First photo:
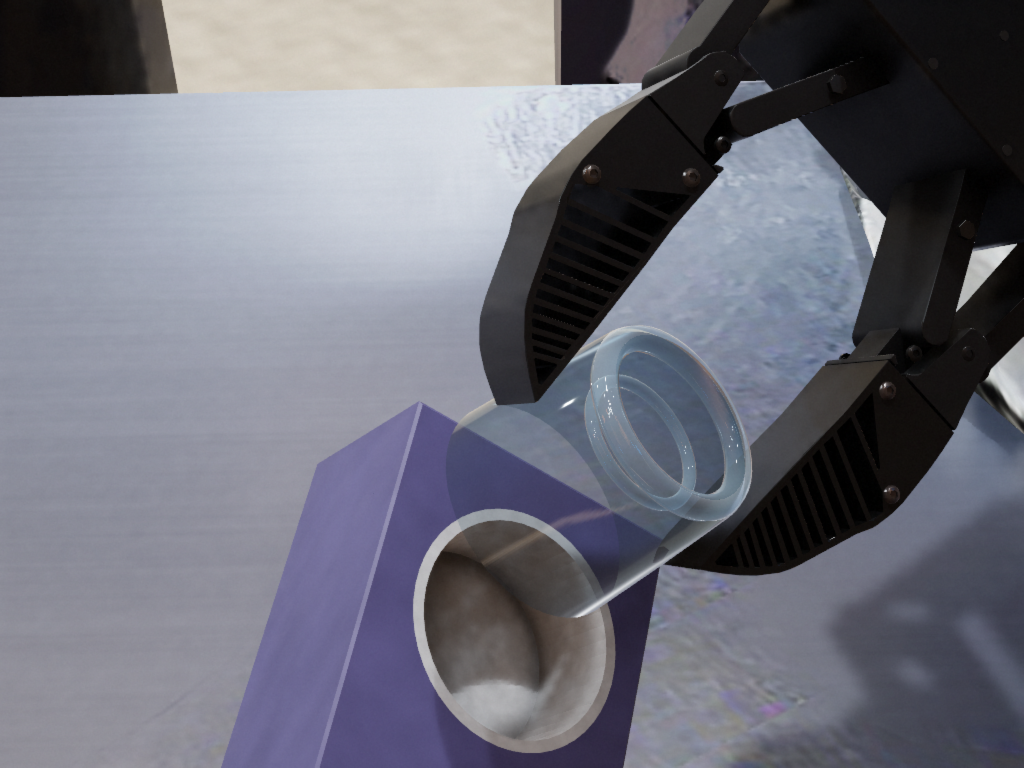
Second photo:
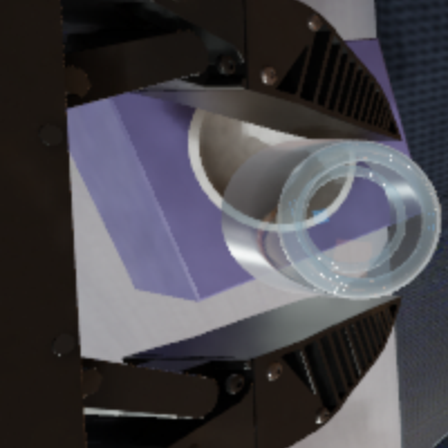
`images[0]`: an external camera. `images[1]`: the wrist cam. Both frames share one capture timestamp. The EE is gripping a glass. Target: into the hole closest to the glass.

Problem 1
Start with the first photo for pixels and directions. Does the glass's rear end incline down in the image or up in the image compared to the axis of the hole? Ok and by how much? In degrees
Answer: 5.8 degrees up
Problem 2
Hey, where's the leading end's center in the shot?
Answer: [535, 508]
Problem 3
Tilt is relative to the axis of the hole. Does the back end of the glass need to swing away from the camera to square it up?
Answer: No
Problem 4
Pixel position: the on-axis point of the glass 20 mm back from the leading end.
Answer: [599, 467]
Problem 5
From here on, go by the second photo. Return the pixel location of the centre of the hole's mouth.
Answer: [282, 153]
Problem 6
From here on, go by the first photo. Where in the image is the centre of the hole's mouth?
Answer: [518, 628]
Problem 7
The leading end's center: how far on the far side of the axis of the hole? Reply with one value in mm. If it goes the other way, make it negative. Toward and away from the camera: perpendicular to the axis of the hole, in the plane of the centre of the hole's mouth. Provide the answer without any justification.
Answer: -5.3
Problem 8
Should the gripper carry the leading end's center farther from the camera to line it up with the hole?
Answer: yes
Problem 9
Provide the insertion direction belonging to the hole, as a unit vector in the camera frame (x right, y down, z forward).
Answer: [-0.58, 0.34, 0.74]
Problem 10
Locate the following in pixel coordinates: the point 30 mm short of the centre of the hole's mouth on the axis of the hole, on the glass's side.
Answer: [599, 595]
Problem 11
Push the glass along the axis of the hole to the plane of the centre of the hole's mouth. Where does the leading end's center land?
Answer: [461, 544]
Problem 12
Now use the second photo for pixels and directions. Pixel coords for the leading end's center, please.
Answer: [314, 217]
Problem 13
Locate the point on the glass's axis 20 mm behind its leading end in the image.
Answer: [337, 218]
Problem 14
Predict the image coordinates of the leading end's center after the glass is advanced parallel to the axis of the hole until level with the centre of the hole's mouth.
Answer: [267, 215]
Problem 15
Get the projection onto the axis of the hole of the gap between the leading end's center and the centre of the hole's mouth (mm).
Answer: 28.3
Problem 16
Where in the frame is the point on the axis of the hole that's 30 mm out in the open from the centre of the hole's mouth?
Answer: [332, 149]
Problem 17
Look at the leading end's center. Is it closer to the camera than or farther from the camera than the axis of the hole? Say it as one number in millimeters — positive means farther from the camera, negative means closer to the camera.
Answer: -6.8
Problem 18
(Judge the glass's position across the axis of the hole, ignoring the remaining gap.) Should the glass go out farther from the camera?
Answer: Yes
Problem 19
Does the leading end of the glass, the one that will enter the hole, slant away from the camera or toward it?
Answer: away
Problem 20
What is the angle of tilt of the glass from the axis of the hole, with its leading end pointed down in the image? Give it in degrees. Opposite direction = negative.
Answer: 0.6
